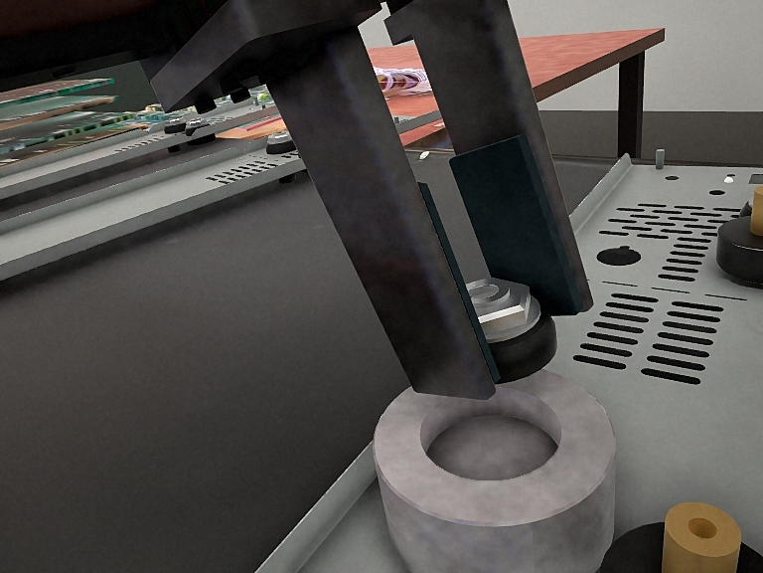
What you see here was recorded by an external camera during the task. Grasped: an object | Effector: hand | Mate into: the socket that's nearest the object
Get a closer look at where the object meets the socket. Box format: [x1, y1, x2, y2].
[310, 200, 630, 520]
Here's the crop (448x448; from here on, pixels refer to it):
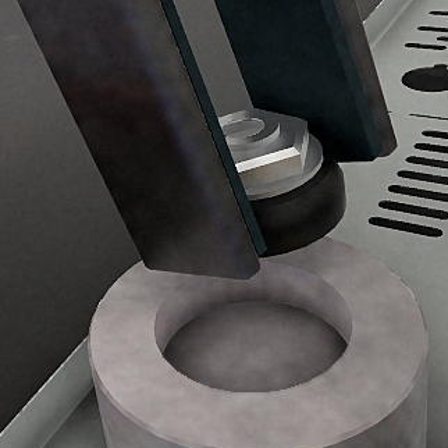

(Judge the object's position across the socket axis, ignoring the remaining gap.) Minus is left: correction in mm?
-2.4 mm

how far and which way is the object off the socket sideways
2.4 mm right

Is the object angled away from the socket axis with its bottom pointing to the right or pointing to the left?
Right

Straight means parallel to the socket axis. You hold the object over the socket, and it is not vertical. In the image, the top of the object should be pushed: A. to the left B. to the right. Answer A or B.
B

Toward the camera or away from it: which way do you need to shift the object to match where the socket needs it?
Toward

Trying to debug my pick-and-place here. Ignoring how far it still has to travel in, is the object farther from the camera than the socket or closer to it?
Farther

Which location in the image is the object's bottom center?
[255, 206]

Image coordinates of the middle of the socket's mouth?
[250, 320]

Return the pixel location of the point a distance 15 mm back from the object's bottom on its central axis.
[243, 127]

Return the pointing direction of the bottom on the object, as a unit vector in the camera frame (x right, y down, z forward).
[0.21, 0.89, 0.41]

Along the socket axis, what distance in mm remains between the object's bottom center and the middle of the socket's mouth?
14.3 mm

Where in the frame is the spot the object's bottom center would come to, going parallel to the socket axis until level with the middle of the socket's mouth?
[261, 275]
